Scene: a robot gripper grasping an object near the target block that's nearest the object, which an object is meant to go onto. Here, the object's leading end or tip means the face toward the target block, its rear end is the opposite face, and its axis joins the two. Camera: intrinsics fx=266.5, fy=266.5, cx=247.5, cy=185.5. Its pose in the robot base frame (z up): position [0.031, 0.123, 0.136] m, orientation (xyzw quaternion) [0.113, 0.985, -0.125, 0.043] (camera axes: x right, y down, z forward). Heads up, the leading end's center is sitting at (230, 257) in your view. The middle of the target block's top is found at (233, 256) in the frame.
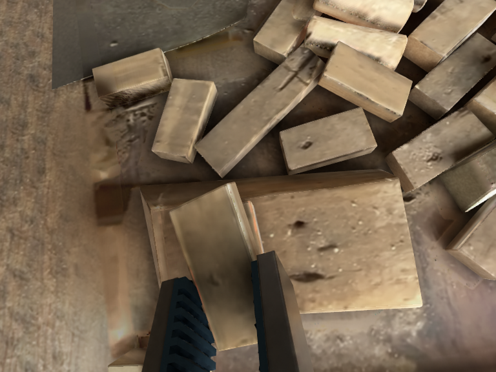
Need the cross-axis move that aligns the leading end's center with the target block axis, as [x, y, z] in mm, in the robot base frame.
[0.4, -0.4, 0.0]
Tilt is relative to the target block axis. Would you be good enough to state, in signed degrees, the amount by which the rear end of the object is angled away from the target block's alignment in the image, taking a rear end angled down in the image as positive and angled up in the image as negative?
+18°
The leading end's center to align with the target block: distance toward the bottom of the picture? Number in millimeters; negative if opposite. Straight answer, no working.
-0.3
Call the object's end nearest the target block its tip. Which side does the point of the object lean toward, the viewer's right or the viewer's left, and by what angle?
The viewer's right, 4°
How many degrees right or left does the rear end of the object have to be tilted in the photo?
4° right.
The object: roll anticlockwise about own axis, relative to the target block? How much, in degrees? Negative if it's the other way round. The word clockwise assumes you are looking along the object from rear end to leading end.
4
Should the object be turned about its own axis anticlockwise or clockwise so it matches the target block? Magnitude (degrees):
4 degrees clockwise
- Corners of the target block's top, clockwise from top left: (196, 211), (250, 198), (275, 307), (214, 320)
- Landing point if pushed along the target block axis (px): (234, 257)
